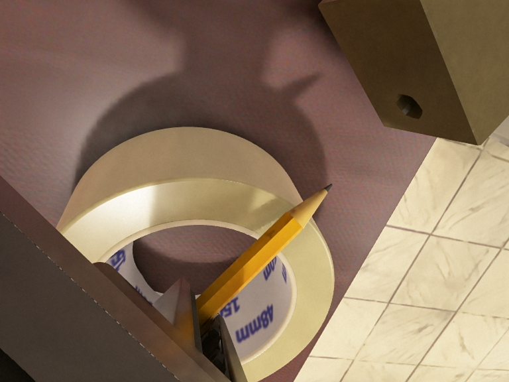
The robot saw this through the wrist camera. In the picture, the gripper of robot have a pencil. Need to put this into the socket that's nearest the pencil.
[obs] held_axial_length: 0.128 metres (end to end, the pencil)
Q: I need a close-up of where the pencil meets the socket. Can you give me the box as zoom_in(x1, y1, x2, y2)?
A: zoom_in(250, 60, 440, 250)
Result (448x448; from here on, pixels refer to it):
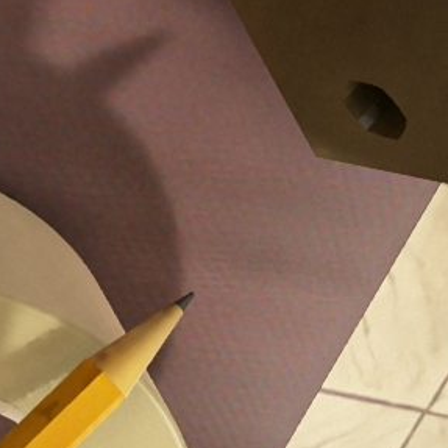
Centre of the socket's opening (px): [373, 110]
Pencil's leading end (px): [193, 293]
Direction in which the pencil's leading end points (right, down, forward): [0.72, -0.68, 0.11]
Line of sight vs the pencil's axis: 75°
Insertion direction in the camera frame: [0.71, -0.70, 0.10]
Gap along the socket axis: 34.8 mm
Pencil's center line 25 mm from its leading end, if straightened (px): [65, 423]
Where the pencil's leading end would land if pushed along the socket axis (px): [362, 120]
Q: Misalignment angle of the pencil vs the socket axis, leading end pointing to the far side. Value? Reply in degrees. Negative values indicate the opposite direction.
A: 0
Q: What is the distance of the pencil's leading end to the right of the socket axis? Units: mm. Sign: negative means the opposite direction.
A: -0.1
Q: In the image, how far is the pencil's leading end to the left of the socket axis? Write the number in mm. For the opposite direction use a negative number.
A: +0.1
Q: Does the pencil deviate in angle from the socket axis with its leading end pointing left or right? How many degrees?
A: Right, 1°
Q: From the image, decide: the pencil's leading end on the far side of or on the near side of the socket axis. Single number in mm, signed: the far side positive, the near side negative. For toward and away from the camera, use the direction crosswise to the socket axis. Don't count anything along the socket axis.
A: +4.1
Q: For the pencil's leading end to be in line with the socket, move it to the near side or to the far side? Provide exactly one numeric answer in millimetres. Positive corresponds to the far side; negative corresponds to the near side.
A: -4.1
